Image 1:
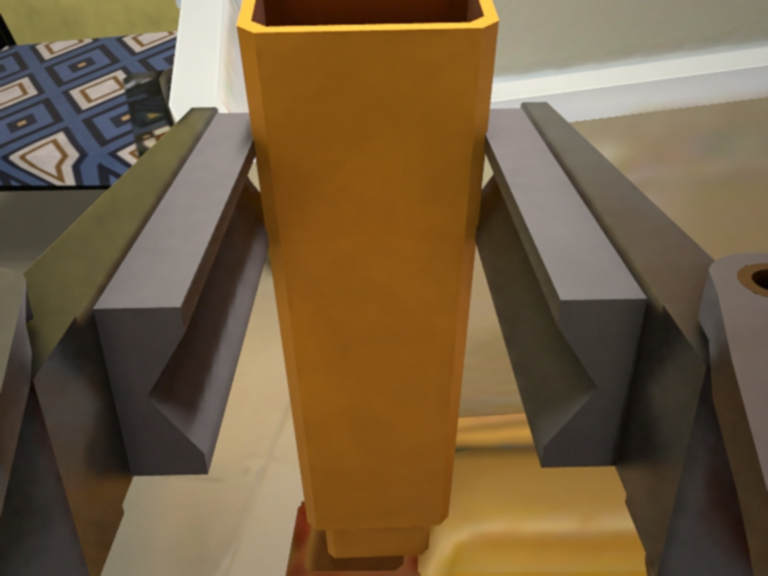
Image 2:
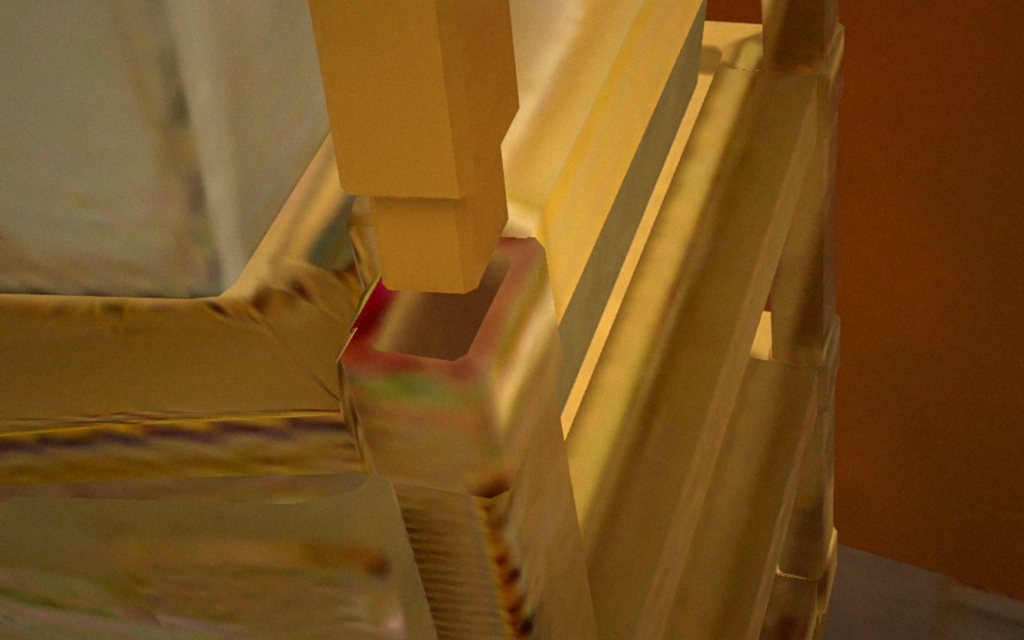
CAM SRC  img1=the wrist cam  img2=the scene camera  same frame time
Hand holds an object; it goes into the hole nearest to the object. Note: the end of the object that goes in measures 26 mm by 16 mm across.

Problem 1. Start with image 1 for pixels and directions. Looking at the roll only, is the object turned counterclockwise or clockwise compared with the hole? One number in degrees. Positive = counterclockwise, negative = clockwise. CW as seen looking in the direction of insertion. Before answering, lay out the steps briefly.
Across its bottom, its midline runs from x=328, y=529 to x=426, y=526
Matched to the hole, that would run from x=328, y=524 to x=426, y=531
So it's rolled about 7° counterclockwise
Answer: 7

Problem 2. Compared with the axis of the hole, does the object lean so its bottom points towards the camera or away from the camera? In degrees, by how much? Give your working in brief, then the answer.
Bottom at x=377, y=527
50 mm back along its center line: x=375, y=410
If it were straight, that would be at x=336, y=411
The difference has a component of 10.7 px towards the camera
At about 3.54 px/mm, that's 10.7 / 3.54 = 3.0 mm
Its back end leans asin(3.0 / 50) = 3° that way, so its bottom points away from the camera
Answer: 3° away

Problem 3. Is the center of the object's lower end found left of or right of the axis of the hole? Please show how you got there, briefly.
Bottom at x=377, y=527, hole at x=355, y=541
Gap along the axis ≈ 5.0 mm
Pushed straight in, it lands at x=381, y=537
Its miss has a component of 25.0 px right
Scale that way ≈ 3.75 px/mm
Offset = 25.0 / 3.75 = 6.7 mm
Answer: right
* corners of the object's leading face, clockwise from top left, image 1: x=328, y=502, x=424, y=499, x=429, y=554, x=328, y=558
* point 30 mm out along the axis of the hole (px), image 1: x=331, y=479
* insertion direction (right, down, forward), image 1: [0.17, 0.72, 0.67]
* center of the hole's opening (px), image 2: x=443, y=300
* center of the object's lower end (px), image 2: x=447, y=250
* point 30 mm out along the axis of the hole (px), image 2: x=410, y=156
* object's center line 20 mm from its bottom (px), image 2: x=433, y=143
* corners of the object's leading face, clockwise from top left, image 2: x=423, y=210, x=511, y=213, x=474, y=294, x=379, y=289
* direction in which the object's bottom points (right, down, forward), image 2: [0.09, 0.83, 0.55]
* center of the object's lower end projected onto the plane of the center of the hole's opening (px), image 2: x=452, y=272

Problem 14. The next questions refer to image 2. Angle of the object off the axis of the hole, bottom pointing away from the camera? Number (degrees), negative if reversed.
-9
